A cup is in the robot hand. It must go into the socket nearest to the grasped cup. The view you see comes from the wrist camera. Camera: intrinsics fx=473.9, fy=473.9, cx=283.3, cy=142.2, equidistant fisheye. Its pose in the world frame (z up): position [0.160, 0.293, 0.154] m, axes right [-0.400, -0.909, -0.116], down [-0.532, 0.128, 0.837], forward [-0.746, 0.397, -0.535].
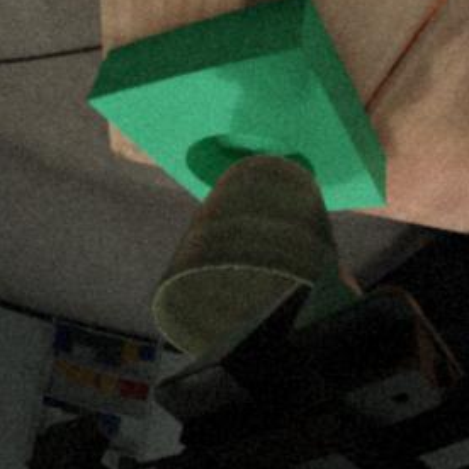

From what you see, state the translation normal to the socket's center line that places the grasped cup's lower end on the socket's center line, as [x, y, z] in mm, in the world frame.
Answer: [4.7, 11.1, 0.0]
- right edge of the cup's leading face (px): (319, 202)
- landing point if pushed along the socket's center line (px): (272, 172)
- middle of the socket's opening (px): (249, 170)
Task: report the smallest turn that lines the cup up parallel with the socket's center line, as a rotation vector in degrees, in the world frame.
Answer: [-11, -20, 0]
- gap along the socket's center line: 12.9 mm
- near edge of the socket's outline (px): (254, 135)
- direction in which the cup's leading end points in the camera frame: [0.07, -0.57, 0.82]
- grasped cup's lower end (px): (269, 194)
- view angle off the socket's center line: 61.6 degrees
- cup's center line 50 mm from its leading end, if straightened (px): (255, 287)
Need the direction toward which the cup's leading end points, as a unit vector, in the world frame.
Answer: [-0.34, 0.19, -0.92]
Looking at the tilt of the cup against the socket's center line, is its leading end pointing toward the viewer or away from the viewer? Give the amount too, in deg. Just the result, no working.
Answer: away, 22.6 degrees
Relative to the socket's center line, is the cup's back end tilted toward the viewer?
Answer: yes
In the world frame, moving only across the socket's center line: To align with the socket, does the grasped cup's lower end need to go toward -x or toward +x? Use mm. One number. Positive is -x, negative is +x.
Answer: -4.7
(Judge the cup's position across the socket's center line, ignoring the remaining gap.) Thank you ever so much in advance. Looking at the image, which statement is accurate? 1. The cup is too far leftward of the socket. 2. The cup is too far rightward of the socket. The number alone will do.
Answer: 2
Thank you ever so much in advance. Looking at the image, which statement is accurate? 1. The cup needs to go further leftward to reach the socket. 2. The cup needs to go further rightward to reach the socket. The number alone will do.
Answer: 1
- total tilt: 22.6 degrees
